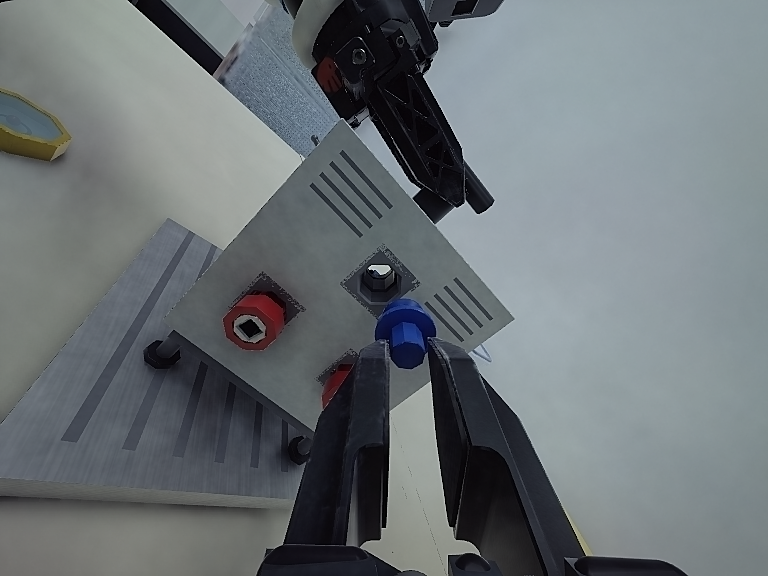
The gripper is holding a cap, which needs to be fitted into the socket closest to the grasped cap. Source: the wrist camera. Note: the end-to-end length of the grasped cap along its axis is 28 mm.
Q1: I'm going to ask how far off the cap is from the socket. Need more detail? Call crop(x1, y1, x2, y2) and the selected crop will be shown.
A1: crop(320, 250, 480, 410)
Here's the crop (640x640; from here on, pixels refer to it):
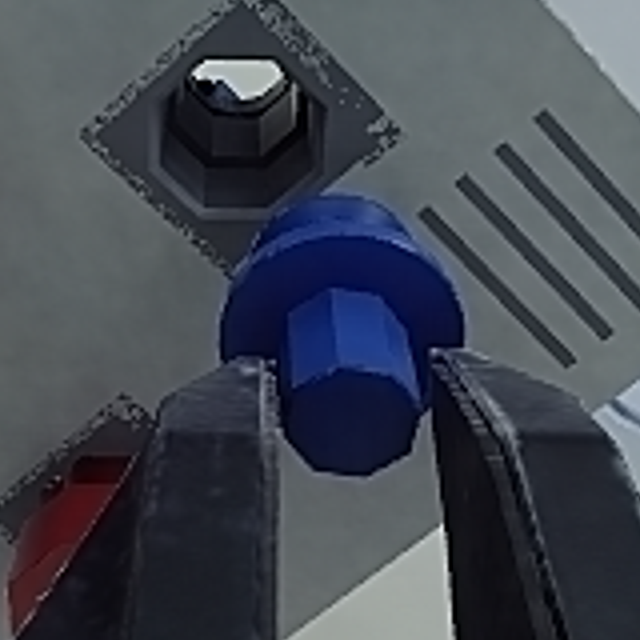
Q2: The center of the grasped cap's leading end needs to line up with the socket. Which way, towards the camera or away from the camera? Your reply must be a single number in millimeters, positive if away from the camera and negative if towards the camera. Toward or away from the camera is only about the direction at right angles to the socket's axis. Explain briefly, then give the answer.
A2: Leading end at [332, 263], socket at [237, 137]
Gap along the axis ≈ 19.2 mm
Pushed straight in, it lands at [320, 192]
Its miss has a component of 61.6 px away from the camera
Scale that way ≈ 7.76 px/mm
Offset = 61.6 / 7.76 = 7.9 mm
=> -7.9
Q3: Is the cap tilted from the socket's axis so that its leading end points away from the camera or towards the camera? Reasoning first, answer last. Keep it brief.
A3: Leading end at [332, 263]
20 mm back along its center line: [345, 369]
If it were straight, that would be at [349, 364]
The difference has a component of 5.5 px away from the camera
At about 9.73 px/mm, that's 5.5 / 9.73 = 0.6 mm
Its back end leans asin(0.6 / 20) = 2° that way, so its leading end points towards the camera
=> Towards
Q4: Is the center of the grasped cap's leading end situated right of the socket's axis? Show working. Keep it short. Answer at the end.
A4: Leading end at [332, 263], socket at [237, 137]
Gap along the axis ≈ 19.2 mm
Pushed straight in, it lands at [320, 192]
Its miss has a component of 78.2 px right
Scale that way ≈ 8.35 px/mm
Offset = 78.2 / 8.35 = 9.4 mm
=> Yes
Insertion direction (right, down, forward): [-0.01, -0.36, 0.93]
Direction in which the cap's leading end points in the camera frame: [0.00, -0.38, 0.92]
